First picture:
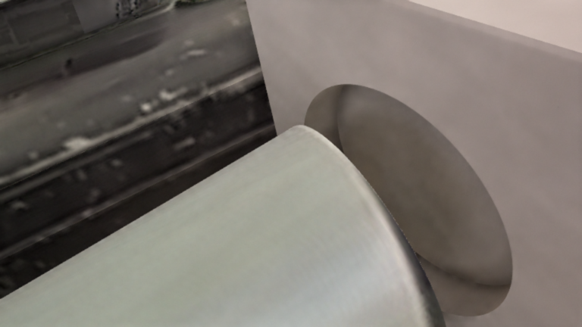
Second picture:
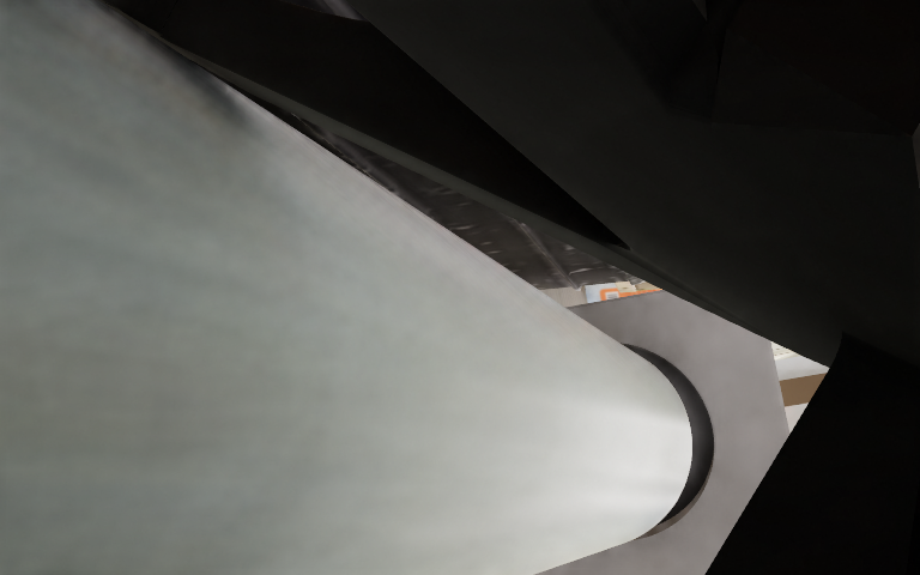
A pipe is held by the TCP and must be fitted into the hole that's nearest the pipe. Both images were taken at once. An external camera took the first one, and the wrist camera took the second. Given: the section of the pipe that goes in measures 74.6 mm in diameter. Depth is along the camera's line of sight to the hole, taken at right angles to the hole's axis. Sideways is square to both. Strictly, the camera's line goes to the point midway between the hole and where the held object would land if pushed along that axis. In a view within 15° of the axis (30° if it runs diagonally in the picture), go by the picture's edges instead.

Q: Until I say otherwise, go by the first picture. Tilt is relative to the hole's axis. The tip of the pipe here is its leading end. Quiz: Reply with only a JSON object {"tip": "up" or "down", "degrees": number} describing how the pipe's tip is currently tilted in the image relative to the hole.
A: {"tip": "down", "degrees": 6}
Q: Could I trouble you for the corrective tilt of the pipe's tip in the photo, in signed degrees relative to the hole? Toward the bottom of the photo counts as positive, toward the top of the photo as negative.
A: -6°
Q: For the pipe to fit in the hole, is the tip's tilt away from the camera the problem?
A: No
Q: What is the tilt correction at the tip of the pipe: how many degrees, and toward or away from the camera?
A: 10° away from the camera
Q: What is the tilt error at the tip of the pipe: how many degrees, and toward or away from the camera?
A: 10° toward the camera
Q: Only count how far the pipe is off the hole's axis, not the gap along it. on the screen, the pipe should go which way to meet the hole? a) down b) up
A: b
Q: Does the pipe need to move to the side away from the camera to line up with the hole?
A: No
